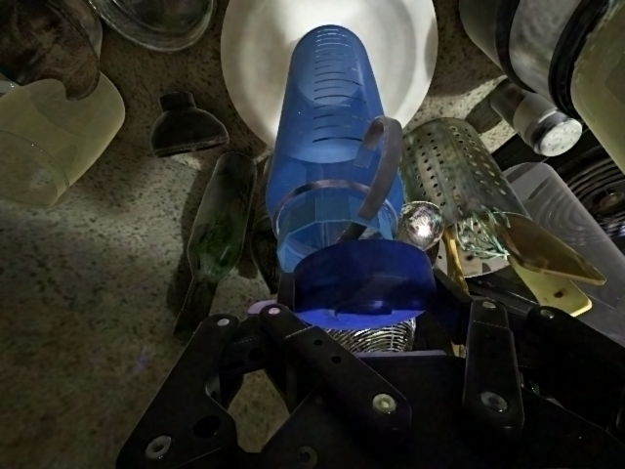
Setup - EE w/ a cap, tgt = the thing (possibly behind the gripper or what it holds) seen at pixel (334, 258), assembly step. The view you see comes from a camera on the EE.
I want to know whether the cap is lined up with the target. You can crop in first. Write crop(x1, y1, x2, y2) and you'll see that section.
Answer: crop(240, 90, 580, 430)
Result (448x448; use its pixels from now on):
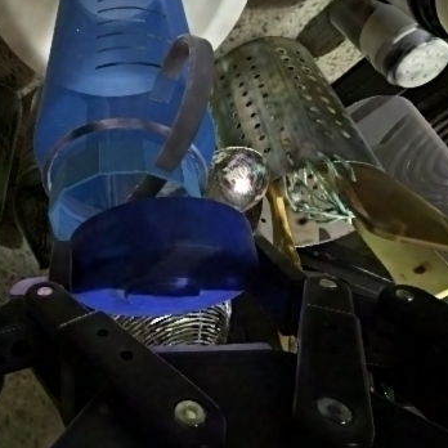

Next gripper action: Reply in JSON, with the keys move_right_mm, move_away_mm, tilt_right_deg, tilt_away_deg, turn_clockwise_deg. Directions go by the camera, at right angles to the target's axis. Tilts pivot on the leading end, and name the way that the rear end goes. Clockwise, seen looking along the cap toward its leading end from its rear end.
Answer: {"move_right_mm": -13.4, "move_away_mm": 0.4, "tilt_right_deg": -1, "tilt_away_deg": -5, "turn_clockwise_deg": 0}
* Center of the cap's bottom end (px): (158, 242)
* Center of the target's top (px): (124, 222)
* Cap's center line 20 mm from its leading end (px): (164, 289)
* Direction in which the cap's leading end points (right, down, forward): [-0.03, -0.82, 0.57]
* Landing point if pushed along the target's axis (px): (155, 219)
